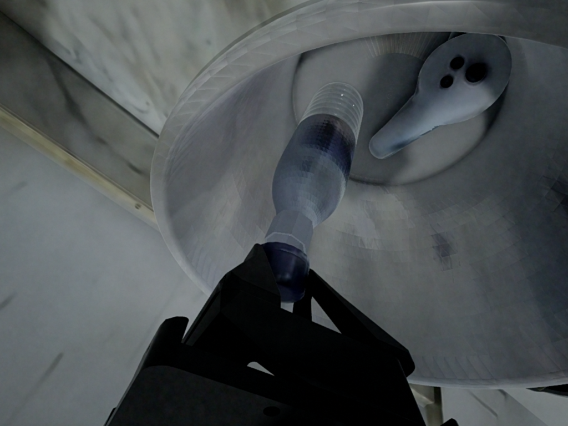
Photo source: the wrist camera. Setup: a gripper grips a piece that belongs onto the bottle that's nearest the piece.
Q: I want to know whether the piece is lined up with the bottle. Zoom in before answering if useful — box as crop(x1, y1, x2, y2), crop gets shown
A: crop(230, 190, 330, 290)
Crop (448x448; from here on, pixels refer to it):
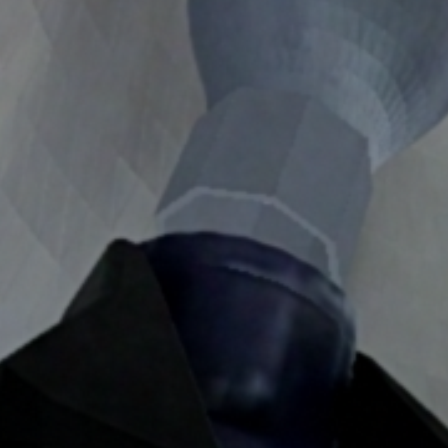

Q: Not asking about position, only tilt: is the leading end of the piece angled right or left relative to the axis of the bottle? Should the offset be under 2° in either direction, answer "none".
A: left

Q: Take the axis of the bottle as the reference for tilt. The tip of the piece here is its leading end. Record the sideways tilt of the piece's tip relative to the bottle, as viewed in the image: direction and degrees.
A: Left, 5°

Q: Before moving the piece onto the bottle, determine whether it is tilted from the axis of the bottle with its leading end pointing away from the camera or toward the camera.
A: toward

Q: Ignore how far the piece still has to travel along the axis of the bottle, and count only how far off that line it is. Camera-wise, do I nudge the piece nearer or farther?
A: farther

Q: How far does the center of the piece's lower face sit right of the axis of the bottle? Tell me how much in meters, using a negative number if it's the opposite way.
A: +0.0005
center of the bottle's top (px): (247, 254)
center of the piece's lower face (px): (236, 294)
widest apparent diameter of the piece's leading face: 242 px
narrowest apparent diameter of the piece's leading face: 123 px
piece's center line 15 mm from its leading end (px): (211, 392)
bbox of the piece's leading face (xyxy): [120, 222, 356, 357]
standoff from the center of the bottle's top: 0.0109 m
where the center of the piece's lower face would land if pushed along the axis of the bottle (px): (258, 234)
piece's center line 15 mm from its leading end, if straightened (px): (203, 385)
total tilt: 6°
